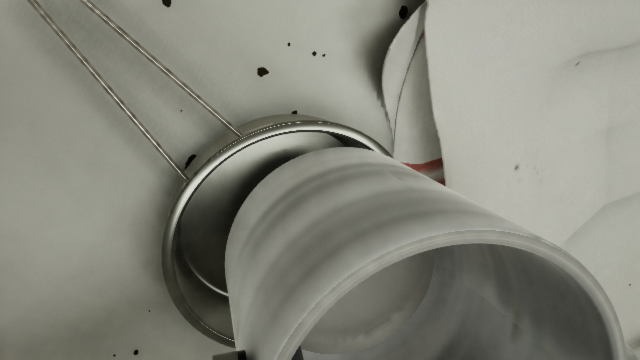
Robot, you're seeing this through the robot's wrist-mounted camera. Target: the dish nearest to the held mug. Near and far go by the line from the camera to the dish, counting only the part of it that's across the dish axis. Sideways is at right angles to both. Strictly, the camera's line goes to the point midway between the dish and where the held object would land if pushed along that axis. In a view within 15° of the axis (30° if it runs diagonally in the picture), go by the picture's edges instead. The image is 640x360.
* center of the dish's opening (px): (297,246)
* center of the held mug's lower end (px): (337,256)
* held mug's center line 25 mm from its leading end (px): (357,283)
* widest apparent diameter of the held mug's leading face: 223 px
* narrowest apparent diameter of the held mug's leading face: 202 px
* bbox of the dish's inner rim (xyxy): [175, 132, 404, 345]
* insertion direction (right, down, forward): [-0.33, -0.39, 0.86]
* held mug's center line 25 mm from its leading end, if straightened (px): (364,295)
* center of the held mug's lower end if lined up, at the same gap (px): (306,261)
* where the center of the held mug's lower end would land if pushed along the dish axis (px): (327,242)
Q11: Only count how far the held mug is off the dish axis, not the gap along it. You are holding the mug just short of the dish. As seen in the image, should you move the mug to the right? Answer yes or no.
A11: No
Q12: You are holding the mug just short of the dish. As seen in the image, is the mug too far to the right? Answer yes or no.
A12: Yes
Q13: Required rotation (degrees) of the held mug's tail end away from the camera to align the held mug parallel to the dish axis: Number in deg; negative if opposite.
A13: +12
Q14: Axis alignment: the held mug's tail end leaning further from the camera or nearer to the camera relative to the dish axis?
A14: nearer
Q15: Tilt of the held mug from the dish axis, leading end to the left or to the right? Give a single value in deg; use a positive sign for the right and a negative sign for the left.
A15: 0
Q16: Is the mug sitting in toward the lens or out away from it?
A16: out
